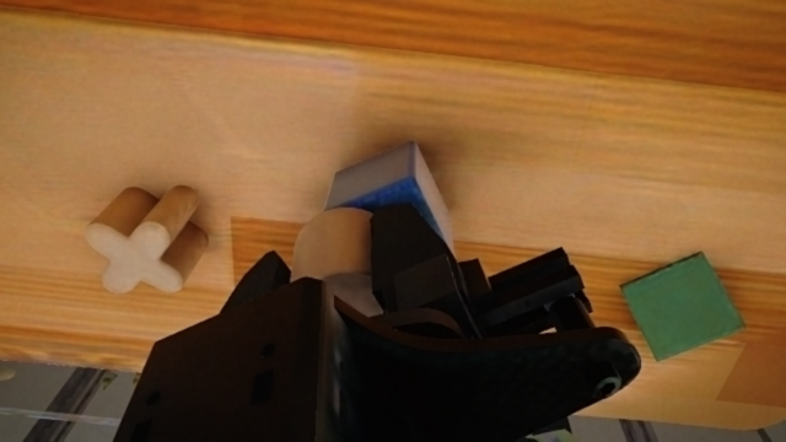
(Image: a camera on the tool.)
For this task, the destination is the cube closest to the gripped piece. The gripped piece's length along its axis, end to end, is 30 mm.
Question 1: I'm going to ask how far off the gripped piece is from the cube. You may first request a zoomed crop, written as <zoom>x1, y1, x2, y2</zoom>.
<zoom>160, 62, 540, 442</zoom>
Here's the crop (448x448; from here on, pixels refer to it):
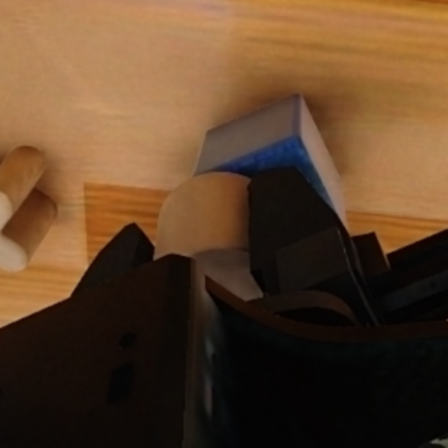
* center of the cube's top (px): [270, 212]
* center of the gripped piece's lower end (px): [220, 223]
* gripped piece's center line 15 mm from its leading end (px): [220, 261]
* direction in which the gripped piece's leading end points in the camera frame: [-0.08, -0.50, 0.86]
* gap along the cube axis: 2.4 mm
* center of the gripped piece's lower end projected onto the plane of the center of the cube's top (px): [221, 218]
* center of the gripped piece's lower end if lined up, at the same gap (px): [269, 218]
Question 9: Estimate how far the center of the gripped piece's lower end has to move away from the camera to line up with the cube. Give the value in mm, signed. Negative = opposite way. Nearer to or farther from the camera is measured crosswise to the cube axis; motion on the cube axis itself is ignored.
-3.9
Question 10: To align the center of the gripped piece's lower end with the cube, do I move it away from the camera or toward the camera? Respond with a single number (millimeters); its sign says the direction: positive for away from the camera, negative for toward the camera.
-3.9
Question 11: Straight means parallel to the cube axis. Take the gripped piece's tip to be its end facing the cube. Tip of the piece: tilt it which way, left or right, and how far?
7° to the right
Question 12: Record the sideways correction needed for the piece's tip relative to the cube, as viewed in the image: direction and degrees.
Right, 7°
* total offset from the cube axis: 12.0 mm
